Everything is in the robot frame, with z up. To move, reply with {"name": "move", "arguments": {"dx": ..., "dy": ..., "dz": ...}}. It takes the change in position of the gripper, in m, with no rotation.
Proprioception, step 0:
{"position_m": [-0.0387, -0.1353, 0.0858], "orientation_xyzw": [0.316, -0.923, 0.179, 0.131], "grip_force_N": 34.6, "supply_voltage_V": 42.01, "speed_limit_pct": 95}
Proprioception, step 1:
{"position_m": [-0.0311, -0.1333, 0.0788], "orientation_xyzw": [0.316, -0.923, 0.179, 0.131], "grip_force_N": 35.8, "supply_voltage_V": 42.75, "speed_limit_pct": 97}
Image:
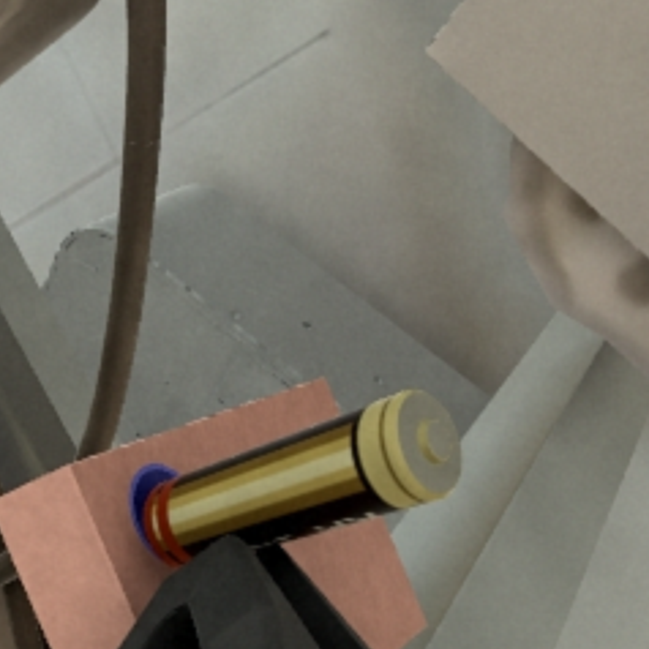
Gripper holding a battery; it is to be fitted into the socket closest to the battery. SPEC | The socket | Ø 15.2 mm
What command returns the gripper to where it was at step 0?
{"name": "move", "arguments": {"dx": -0.0076, "dy": -0.0020, "dz": 0.0070}}
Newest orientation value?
[0.316, -0.923, 0.179, 0.131]
